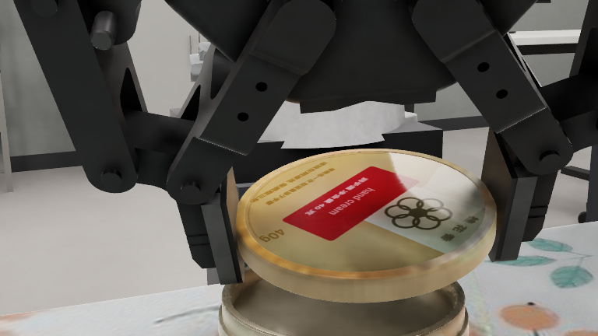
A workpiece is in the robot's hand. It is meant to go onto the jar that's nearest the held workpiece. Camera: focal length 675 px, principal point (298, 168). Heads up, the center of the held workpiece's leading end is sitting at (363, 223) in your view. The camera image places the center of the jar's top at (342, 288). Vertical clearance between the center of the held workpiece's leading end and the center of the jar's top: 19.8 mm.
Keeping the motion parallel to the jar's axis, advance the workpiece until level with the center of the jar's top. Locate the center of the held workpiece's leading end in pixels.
(363, 287)

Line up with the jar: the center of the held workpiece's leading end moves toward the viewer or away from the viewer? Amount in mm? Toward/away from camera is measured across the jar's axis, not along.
Toward, 1.3 mm

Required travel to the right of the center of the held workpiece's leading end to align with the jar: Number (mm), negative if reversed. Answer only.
-6.3

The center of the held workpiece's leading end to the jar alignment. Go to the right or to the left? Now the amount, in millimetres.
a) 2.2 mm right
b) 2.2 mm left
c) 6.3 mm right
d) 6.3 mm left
d

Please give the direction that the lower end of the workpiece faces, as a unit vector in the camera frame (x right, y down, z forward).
[0.09, 0.89, 0.44]

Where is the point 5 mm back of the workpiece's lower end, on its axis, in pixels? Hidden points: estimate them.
(362, 209)

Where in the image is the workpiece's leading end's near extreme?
(367, 303)

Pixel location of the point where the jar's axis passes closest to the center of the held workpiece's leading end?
(341, 225)

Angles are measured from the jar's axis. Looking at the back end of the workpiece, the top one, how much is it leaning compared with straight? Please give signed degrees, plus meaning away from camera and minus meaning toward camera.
-14°

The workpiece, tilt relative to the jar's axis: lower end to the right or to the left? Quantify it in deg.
Right, 3°

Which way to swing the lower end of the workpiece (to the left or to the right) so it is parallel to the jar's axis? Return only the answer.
Left

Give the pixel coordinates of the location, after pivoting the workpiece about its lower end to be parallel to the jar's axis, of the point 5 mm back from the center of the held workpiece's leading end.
(363, 207)

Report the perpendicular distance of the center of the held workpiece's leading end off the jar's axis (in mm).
6.4 mm

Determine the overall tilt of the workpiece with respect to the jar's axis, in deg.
14°
